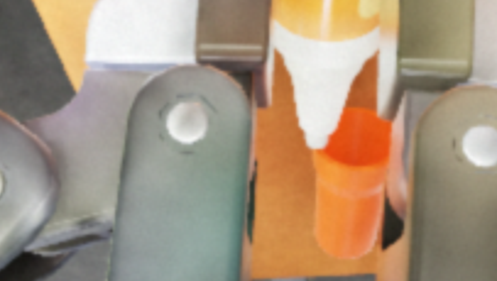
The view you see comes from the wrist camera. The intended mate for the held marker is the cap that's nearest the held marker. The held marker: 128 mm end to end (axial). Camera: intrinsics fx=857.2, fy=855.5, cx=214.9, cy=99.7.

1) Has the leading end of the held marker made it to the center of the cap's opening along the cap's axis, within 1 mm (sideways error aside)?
no
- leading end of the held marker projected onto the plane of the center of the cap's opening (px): (315, 160)
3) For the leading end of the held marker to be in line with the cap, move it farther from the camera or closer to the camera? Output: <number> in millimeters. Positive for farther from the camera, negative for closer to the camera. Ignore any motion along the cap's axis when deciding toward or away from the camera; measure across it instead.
6.0
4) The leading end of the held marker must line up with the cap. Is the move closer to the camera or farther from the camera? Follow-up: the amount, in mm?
6.0 mm farther
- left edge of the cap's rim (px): (318, 134)
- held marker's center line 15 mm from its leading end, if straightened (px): (320, 76)
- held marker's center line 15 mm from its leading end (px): (321, 76)
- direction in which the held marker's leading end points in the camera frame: [0.03, 0.70, 0.71]
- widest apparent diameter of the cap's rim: 76 px
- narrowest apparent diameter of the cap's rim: 55 px
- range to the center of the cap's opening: 14.7 cm
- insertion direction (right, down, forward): [0.04, 0.71, 0.70]
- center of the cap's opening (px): (356, 137)
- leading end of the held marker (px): (316, 143)
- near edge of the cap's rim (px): (354, 166)
